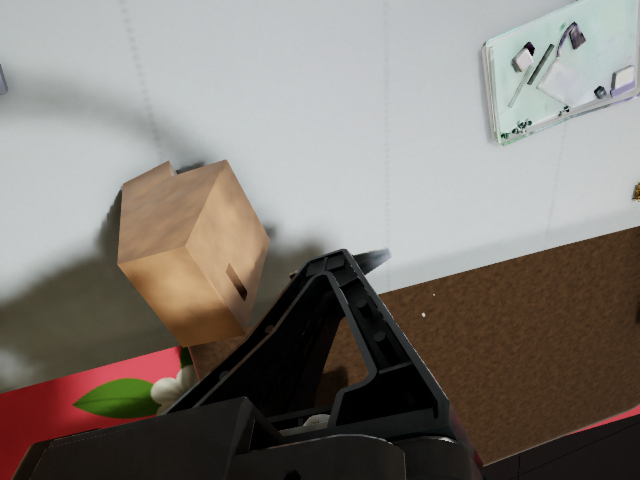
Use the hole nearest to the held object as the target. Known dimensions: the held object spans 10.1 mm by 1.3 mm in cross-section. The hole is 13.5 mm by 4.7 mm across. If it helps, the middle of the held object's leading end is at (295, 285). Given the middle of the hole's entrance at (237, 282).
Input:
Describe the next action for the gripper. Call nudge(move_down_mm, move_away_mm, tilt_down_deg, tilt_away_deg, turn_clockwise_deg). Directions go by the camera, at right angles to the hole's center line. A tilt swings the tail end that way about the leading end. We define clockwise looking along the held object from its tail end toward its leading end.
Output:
nudge(-5.0, -2.7, 5, 0, 2)
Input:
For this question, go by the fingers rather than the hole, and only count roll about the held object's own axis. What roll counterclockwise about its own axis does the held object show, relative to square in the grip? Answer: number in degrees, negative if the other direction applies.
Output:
0.9
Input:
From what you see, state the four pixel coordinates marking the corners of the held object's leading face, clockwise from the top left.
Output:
(288, 273), (302, 294), (302, 296), (288, 276)
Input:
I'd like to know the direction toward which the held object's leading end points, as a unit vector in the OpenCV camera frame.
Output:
[-0.91, 0.32, 0.27]
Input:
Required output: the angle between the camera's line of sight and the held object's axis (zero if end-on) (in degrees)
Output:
69.8°
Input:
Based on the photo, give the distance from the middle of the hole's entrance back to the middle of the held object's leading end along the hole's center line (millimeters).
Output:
18.1 mm
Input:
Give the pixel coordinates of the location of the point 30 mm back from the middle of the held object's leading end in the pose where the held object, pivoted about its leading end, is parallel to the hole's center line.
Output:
(388, 264)
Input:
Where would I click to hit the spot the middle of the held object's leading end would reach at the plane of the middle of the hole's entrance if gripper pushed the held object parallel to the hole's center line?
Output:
(244, 296)
